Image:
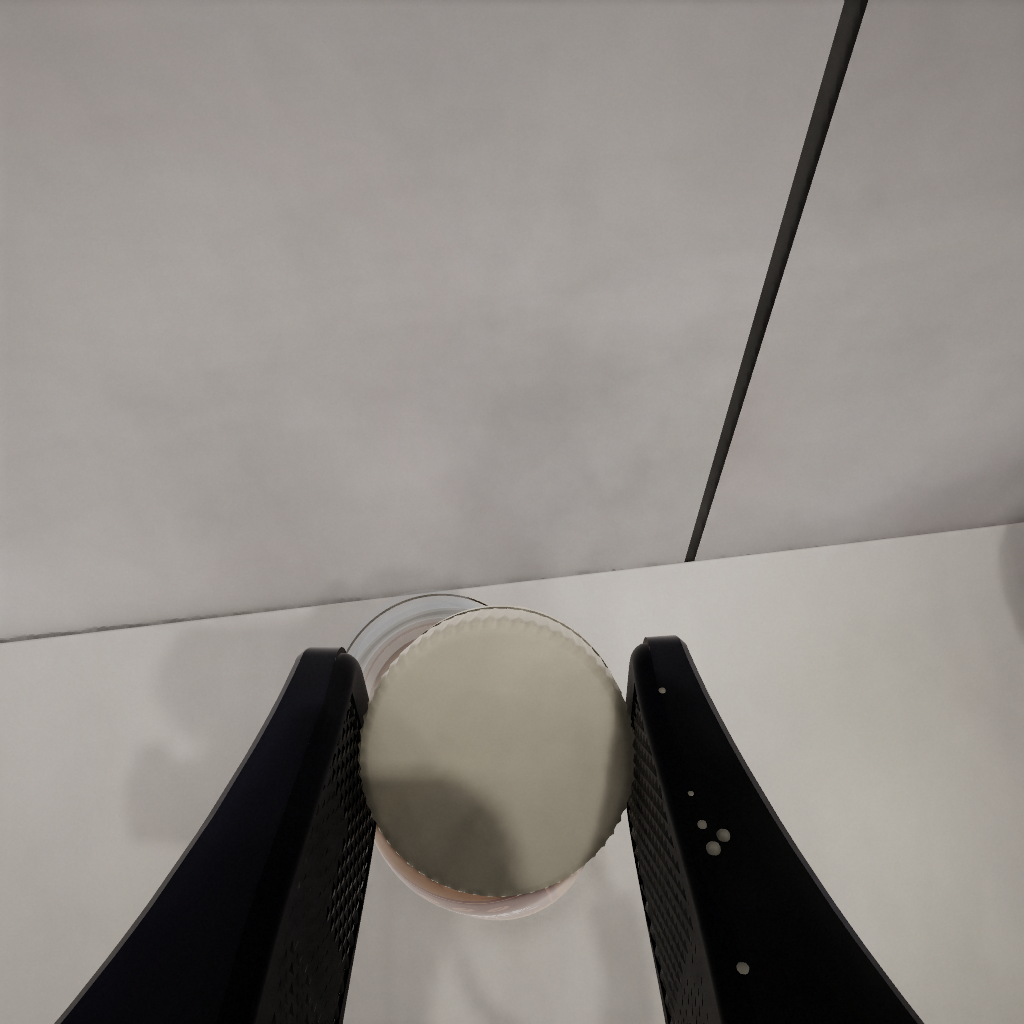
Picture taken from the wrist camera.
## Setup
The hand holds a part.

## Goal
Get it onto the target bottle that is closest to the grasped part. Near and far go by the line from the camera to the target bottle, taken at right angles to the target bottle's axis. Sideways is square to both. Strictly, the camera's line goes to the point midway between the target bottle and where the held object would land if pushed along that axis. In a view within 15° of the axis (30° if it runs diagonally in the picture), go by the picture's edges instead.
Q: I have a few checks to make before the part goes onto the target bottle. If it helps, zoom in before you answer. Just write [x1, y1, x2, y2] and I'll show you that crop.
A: [240, 444, 820, 1024]
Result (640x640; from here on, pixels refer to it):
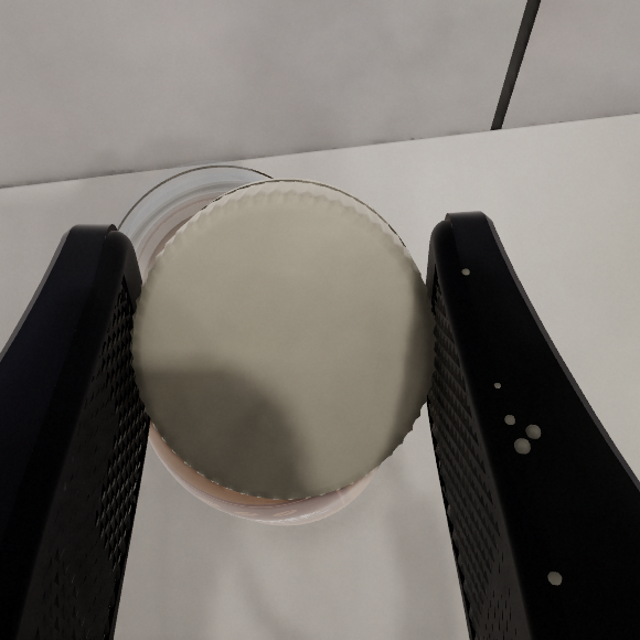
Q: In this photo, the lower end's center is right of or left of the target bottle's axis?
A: Right
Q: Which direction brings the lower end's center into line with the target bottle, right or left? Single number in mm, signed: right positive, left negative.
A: -6.3
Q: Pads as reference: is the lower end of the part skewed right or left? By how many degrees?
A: 0°
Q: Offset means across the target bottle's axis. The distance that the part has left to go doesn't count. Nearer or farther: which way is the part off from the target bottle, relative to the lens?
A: Nearer
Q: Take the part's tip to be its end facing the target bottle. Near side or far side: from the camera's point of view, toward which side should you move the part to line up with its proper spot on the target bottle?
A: Far side
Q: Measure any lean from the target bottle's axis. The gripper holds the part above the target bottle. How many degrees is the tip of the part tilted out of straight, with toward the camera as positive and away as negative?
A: -24°
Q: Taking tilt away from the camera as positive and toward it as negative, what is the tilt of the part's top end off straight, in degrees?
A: -24°
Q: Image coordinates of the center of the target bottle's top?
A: [204, 248]
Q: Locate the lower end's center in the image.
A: [288, 313]
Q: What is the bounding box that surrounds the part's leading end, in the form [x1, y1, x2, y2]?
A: [153, 177, 423, 450]
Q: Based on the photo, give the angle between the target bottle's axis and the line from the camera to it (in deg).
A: 19
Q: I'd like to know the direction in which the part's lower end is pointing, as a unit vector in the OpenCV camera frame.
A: [0.02, 0.04, 1.00]
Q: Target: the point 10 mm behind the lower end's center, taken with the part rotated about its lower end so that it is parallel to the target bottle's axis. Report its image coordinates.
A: [281, 291]
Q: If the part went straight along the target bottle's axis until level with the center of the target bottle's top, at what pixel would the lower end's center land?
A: [293, 330]
